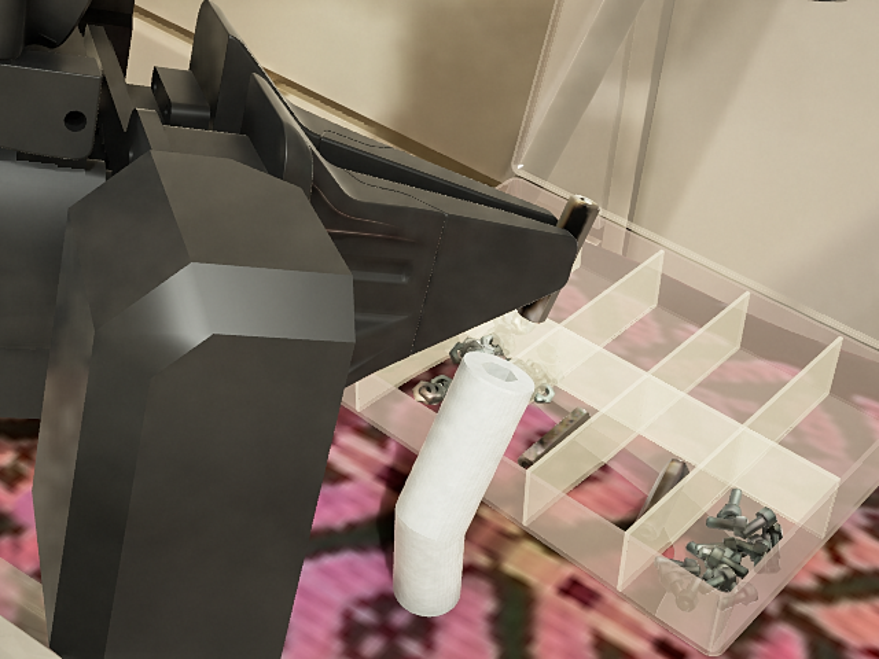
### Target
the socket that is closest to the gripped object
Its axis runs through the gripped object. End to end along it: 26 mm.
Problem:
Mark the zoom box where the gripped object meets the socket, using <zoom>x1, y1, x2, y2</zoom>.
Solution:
<zoom>410, 170, 680, 440</zoom>
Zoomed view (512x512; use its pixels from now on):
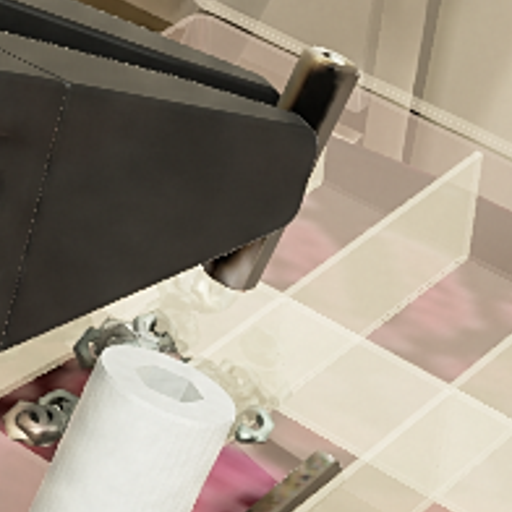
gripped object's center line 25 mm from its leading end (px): (329, 67)
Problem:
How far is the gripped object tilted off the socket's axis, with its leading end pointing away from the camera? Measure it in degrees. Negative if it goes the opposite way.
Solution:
-0.5
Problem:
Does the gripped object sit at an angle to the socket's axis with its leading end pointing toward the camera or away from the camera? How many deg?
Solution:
toward, 0.5 deg
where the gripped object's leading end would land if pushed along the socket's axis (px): (180, 376)
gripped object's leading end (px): (226, 278)
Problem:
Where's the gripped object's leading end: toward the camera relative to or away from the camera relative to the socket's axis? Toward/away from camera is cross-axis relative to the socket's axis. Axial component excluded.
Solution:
away
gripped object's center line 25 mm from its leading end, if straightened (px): (325, 66)
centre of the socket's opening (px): (168, 383)
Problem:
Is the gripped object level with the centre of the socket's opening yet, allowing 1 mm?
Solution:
no
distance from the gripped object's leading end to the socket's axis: 3 mm
